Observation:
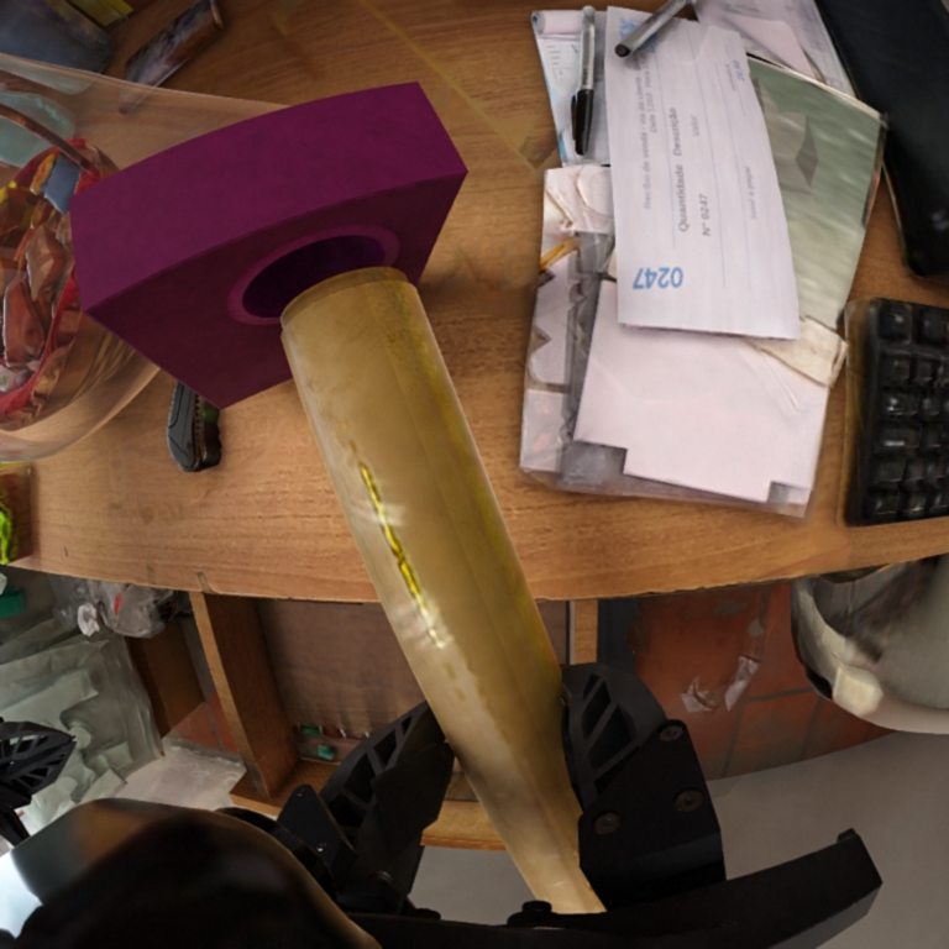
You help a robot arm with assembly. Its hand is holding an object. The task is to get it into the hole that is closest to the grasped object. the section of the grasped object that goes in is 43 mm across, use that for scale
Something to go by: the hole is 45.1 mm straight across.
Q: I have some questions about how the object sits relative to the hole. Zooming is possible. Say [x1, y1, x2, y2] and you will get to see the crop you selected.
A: [40, 210, 620, 790]
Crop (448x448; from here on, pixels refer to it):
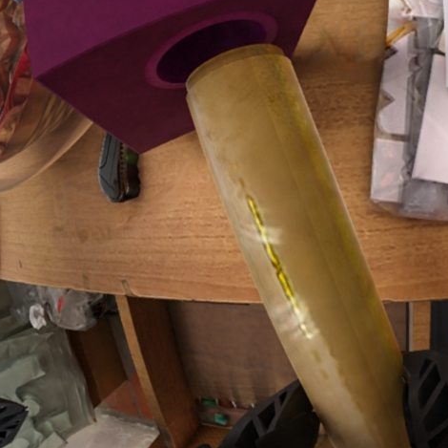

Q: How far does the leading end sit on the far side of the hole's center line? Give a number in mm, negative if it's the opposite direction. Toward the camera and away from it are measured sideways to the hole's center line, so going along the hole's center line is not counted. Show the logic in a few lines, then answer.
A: Leading end at [235, 70], hole at [212, 53]
Gap along the axis ≈ 8.3 mm
Pushed straight in, it lands at [228, 53]
Its miss has a component of 5.5 px further from the camera
Scale that way ≈ 1.0 px/mm
Offset = 5.5 / 1.0 = 5.5 mm
Answer: 5.5
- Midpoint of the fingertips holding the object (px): [363, 377]
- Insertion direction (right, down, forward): [-0.39, -0.92, -0.09]
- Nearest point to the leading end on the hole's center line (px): [219, 71]
